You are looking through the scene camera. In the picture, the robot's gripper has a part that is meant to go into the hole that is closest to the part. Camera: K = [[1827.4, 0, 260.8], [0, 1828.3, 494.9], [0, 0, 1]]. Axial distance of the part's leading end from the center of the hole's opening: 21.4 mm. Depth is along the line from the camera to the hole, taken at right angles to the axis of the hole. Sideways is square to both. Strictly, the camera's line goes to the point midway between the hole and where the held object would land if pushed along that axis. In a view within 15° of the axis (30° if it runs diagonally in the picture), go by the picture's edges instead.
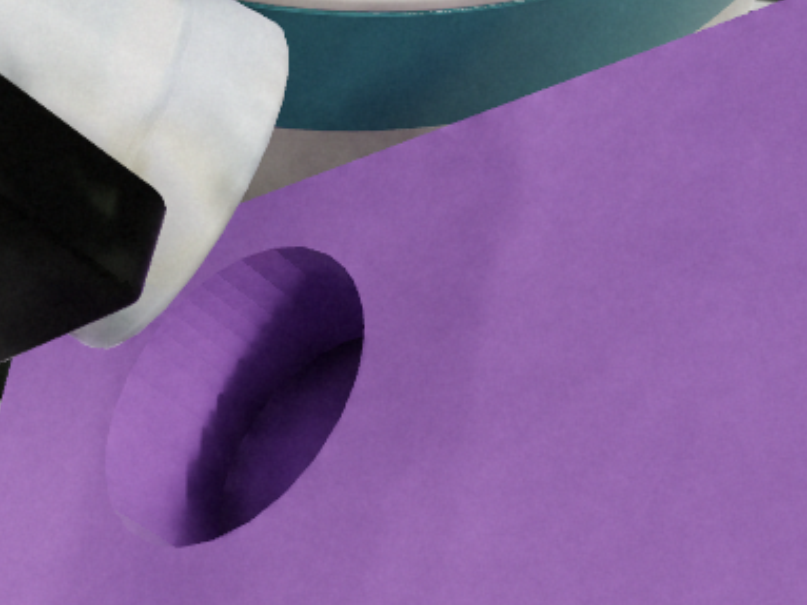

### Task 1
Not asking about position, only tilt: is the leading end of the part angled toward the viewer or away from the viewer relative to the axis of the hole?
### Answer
Toward

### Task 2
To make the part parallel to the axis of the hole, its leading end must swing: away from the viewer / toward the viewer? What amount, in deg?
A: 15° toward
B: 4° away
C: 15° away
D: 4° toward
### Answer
C

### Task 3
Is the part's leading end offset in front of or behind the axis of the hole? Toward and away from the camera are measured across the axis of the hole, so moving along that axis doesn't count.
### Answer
In front

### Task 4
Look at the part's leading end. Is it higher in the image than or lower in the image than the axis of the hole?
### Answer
Higher
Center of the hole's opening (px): (228, 392)
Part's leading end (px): (185, 188)
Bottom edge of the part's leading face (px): (92, 349)
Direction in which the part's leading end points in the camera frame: [0.81, 0.43, 0.40]
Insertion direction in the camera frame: [0.65, 0.43, 0.63]
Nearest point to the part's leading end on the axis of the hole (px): (34, 255)
